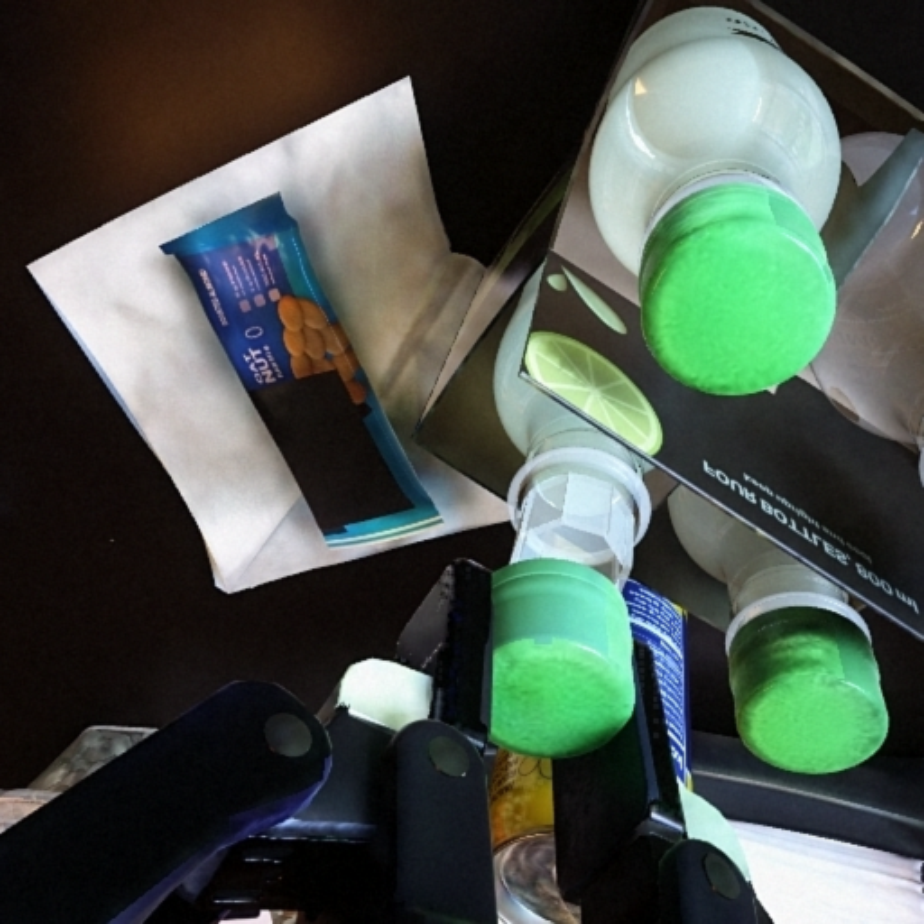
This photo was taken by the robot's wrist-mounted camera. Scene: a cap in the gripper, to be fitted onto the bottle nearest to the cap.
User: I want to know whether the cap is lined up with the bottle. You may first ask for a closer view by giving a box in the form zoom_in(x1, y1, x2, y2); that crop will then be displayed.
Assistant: zoom_in(420, 490, 690, 760)
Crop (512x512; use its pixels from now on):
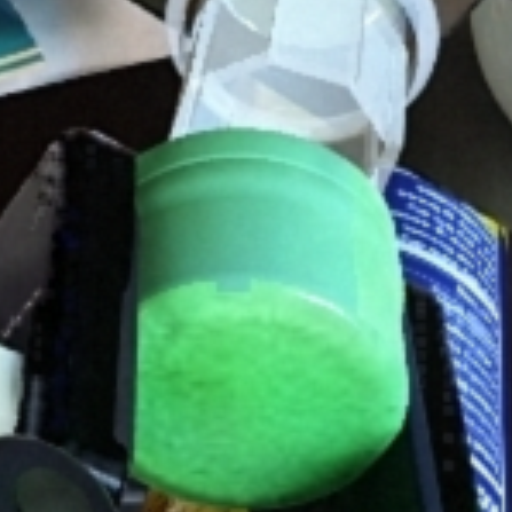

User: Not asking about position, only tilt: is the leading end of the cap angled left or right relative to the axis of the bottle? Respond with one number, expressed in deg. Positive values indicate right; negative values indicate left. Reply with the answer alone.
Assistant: -6.6

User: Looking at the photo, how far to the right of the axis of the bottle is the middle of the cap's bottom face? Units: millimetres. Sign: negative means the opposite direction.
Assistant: -2

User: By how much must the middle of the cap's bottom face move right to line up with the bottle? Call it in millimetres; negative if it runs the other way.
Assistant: 2

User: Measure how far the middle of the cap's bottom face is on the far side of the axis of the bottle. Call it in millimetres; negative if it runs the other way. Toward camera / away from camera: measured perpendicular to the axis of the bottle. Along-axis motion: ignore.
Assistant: 2

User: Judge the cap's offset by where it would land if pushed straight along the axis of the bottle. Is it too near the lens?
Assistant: No

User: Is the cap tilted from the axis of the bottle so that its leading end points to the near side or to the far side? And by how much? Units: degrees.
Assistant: far side, 0.7°

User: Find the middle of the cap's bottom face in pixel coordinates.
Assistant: (240, 247)

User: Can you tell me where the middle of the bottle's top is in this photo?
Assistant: (282, 147)

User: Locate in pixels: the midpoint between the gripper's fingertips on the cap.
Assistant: (191, 284)

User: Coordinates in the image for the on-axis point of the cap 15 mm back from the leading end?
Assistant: (241, 382)

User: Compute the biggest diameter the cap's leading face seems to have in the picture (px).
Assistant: 309 px

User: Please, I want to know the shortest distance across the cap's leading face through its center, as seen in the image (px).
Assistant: 230 px

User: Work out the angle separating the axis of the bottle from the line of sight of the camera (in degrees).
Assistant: 39.0°

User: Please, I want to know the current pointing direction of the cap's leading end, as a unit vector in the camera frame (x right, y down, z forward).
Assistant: [0.08, -0.53, 0.84]

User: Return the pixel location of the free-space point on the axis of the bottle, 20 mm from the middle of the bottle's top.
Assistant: (259, 307)

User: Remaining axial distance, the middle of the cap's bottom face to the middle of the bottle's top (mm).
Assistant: 11 mm

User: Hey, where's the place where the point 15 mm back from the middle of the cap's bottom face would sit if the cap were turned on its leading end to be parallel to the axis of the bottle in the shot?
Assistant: (218, 380)

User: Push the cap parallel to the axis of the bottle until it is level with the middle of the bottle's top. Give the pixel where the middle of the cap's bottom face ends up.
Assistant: (254, 164)

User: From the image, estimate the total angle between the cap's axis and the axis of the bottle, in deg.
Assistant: 6.6°
